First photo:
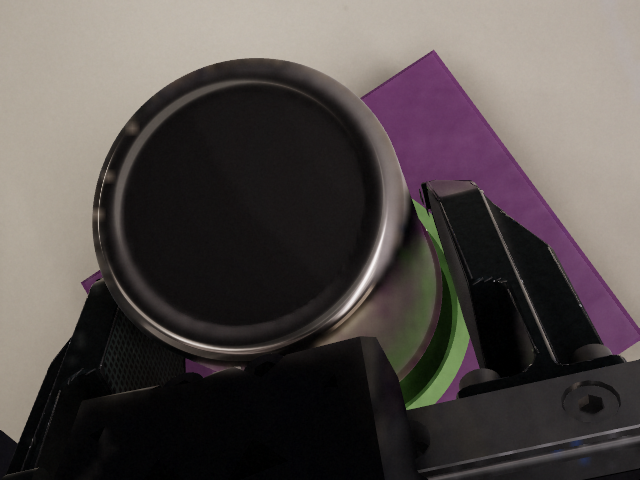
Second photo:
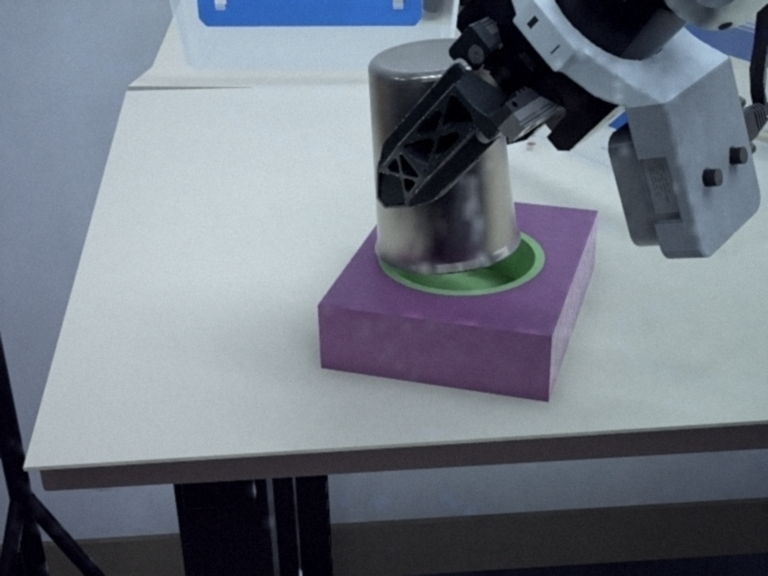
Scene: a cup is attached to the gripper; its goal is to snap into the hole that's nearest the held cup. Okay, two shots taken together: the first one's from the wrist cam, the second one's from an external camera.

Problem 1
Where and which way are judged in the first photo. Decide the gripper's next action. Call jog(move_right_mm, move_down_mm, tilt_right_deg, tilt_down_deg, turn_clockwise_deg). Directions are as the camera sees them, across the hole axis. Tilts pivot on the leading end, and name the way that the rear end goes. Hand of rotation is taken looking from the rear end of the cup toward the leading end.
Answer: jog(3.5, 4.3, 3, 4, 0)
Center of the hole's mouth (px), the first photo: (336, 307)
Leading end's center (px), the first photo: (320, 288)
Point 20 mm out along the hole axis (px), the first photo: (329, 300)
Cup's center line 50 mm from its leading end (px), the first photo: (278, 243)
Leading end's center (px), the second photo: (447, 241)
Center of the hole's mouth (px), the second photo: (461, 255)
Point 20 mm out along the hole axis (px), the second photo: (461, 211)
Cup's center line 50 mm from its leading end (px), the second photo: (437, 125)
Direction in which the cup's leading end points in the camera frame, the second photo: [0.11, 0.89, 0.45]
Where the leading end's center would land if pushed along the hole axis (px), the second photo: (447, 254)
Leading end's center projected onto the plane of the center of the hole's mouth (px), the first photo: (323, 290)
